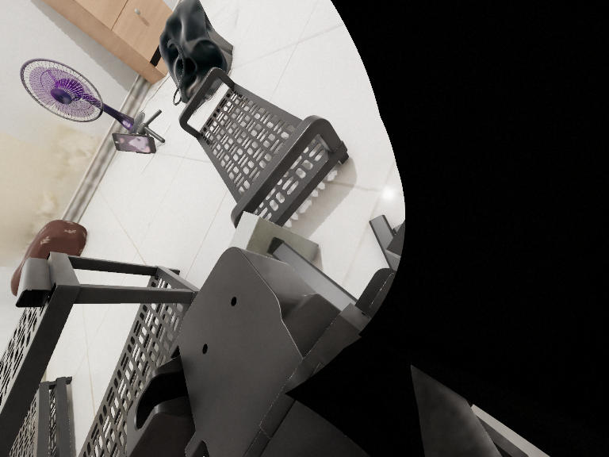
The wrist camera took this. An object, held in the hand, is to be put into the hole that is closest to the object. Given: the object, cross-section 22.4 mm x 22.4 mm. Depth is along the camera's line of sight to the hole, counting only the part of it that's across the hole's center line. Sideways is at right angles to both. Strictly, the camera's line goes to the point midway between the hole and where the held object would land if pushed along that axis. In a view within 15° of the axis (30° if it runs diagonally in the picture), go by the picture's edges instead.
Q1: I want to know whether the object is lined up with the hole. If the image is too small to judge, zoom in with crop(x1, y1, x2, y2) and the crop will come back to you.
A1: crop(220, 210, 340, 330)
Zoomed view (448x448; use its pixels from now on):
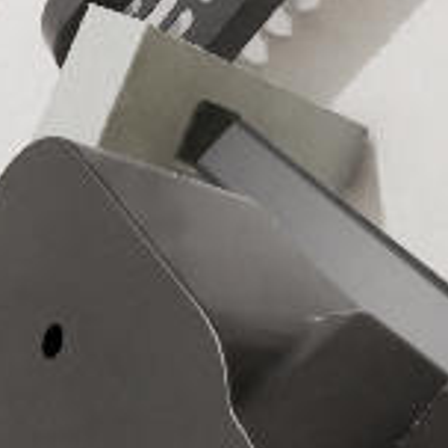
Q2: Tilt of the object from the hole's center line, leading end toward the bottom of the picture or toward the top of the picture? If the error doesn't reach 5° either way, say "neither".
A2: Up
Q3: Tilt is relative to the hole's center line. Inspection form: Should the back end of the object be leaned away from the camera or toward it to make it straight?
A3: The back end should be leaned 2° away from the camera.
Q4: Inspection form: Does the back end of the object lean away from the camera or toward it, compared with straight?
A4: The back end leans 2° toward the camera.
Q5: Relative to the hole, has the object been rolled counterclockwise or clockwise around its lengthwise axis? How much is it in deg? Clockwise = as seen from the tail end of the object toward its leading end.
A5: 19° clockwise
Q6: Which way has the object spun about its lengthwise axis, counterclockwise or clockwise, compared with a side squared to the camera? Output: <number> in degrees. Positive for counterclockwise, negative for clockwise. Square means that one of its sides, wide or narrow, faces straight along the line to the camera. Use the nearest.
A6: -4
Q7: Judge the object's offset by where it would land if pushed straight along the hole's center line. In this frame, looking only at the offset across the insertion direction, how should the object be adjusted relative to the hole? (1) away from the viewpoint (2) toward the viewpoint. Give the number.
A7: 1
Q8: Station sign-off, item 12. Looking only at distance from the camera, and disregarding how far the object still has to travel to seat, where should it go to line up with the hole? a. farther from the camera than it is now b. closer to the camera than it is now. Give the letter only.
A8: a
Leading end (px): (231, 158)
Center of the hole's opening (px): (209, 139)
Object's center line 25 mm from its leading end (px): (278, 198)
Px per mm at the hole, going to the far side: 2.0
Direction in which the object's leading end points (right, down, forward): [-0.64, -0.41, 0.66]
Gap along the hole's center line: 14.5 mm
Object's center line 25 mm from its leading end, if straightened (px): (287, 184)
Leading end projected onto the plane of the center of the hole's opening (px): (202, 144)
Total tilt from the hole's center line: 12°
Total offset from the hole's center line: 3.3 mm
